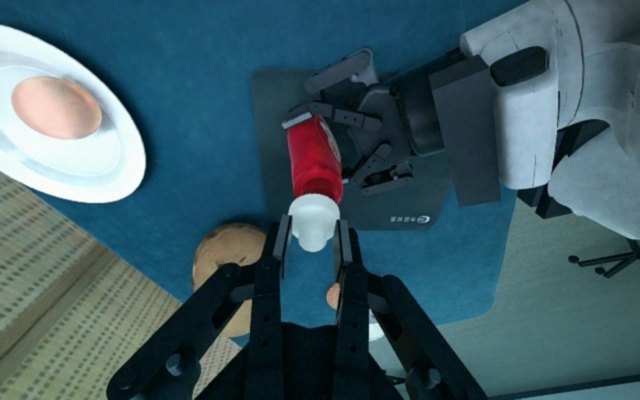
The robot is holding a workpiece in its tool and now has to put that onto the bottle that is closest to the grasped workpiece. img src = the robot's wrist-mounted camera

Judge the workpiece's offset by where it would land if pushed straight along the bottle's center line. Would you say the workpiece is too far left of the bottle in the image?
Yes
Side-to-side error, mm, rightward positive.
-4.6 mm
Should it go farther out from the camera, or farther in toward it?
Farther in toward the camera, 2.6 mm.
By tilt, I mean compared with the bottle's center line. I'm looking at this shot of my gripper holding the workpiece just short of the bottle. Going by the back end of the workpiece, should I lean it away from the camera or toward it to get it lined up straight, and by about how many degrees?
Toward the camera, 3°
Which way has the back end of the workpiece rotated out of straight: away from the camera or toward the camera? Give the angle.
Away from the camera, 3°
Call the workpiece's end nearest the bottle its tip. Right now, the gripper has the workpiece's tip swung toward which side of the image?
Right
